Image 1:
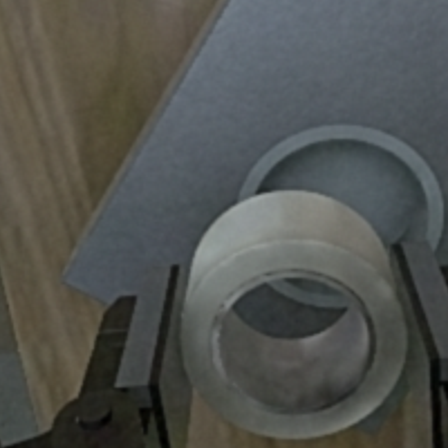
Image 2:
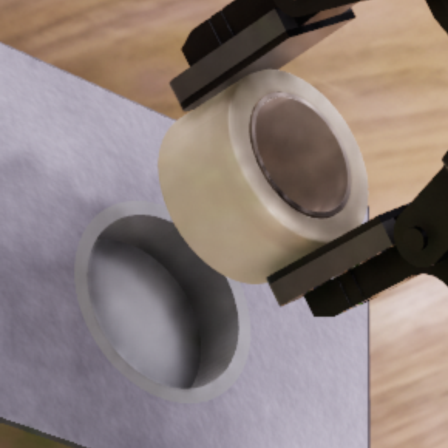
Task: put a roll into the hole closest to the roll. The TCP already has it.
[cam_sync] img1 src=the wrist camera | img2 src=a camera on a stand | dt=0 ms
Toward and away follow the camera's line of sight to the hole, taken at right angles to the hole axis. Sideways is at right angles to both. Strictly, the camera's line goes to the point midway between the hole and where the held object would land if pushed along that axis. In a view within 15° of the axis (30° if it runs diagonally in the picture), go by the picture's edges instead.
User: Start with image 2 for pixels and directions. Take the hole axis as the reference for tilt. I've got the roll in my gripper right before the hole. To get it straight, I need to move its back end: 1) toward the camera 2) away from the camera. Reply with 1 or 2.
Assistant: 1
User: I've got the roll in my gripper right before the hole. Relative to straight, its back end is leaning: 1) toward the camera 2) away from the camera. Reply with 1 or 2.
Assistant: 2
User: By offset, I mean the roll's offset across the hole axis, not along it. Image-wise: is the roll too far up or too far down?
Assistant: Too far up
